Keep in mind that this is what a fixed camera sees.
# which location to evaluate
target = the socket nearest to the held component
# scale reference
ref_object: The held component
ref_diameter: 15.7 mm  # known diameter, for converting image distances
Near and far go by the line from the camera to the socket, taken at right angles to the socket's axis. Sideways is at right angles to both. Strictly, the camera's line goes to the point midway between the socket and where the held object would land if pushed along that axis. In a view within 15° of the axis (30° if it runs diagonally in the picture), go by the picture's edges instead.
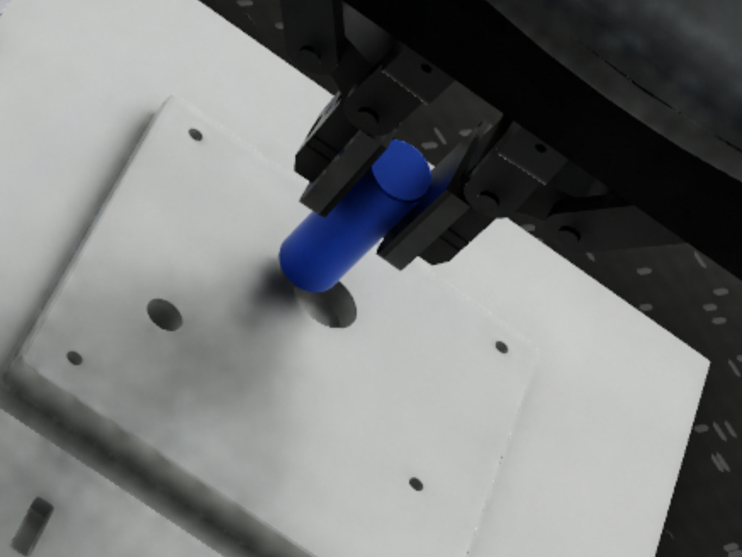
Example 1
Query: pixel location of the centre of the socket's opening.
(325, 298)
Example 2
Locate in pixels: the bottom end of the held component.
(308, 262)
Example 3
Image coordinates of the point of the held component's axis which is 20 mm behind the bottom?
(345, 226)
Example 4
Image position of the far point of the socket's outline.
(339, 281)
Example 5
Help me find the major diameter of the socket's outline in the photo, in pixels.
73
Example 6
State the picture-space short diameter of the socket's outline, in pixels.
44
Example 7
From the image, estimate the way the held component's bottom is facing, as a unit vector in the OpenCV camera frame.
[-0.47, 0.39, 0.79]
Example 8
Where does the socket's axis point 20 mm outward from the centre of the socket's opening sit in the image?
(370, 247)
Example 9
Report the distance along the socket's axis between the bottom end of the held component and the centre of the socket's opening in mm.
6 mm
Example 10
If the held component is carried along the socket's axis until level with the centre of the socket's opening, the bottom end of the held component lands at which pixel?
(296, 277)
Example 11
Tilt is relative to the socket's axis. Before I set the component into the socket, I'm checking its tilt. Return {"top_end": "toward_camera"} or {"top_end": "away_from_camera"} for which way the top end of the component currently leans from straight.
{"top_end": "toward_camera"}
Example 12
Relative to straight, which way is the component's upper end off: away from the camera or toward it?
Its upper end is off toward the camera.
